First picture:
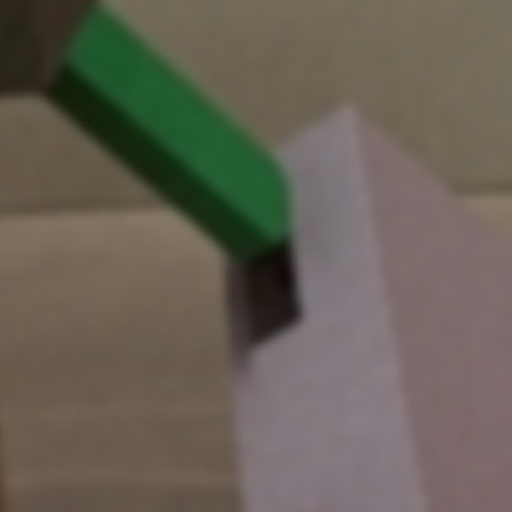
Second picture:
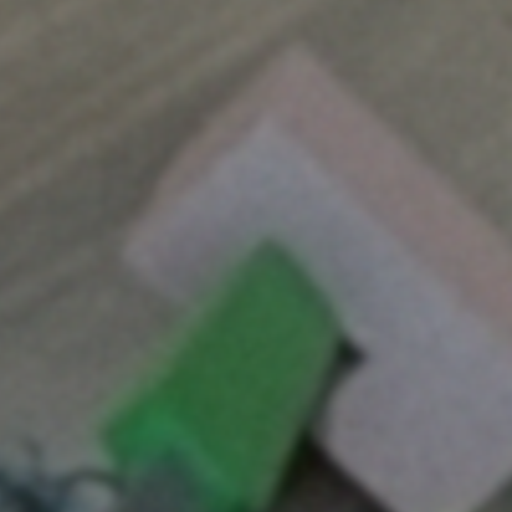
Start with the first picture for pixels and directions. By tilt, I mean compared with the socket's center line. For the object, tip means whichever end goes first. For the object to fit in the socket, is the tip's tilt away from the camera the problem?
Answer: No
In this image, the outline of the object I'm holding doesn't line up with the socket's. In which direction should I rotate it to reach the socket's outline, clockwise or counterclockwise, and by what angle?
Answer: Counterclockwise, 6°.
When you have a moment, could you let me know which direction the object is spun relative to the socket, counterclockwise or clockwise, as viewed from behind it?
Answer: Clockwise
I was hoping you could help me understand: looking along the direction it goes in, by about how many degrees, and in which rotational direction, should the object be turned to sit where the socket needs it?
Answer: 6° counterclockwise
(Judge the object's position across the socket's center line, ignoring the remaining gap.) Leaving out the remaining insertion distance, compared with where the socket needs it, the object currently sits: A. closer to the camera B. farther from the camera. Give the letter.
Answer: B
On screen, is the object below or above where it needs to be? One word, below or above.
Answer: above
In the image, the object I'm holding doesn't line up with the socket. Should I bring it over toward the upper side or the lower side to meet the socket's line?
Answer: lower
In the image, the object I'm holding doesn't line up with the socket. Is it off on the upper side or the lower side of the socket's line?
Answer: upper
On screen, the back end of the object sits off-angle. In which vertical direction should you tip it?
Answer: Down
